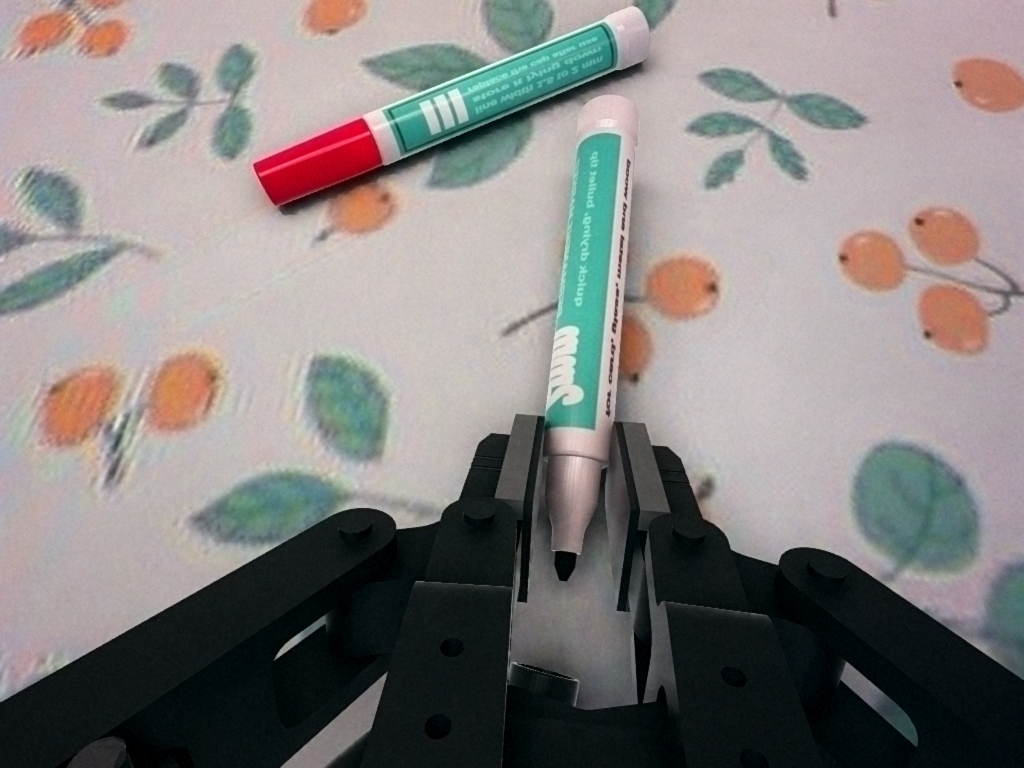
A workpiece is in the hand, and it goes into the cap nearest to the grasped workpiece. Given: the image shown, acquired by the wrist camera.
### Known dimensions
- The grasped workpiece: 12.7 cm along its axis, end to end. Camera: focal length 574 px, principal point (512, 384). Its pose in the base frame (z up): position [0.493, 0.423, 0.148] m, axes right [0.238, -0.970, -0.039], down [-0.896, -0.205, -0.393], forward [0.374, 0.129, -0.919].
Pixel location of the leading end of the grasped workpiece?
(563, 581)

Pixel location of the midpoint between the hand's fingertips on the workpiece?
(575, 470)

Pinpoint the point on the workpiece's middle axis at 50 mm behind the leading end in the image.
(584, 365)

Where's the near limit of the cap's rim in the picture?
(544, 673)

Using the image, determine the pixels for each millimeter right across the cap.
4.7

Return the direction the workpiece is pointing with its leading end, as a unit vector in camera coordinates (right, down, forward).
[-0.13, 0.93, -0.33]

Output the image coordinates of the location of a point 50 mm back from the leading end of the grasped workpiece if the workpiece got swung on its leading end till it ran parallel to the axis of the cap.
(604, 374)

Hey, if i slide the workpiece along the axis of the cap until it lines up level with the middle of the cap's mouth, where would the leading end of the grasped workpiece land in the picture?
(544, 673)

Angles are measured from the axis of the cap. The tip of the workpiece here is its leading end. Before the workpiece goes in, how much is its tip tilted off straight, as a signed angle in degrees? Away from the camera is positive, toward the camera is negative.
+4°

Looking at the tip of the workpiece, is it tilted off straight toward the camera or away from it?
Away

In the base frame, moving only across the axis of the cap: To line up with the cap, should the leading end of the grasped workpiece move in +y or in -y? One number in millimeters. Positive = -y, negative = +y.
0

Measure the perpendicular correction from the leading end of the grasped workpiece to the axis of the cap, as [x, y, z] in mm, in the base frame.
[0.0, -0.3, -9.0]

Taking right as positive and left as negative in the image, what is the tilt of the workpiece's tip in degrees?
6°

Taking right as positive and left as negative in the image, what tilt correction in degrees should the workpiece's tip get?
-6°

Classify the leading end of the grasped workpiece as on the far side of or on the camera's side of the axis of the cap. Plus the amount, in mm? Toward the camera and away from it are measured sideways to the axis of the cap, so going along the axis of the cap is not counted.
Hard to tell from this view: somewhere between 11 mm to the camera's side and 4 mm to the far side. A closer look or another angle would help.

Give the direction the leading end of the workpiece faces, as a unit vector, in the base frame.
[-0.99, -0.10, -0.06]

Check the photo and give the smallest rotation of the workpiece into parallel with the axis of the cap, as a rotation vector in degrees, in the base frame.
[0, 3, -6]

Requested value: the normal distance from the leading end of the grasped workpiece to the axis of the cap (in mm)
9 mm
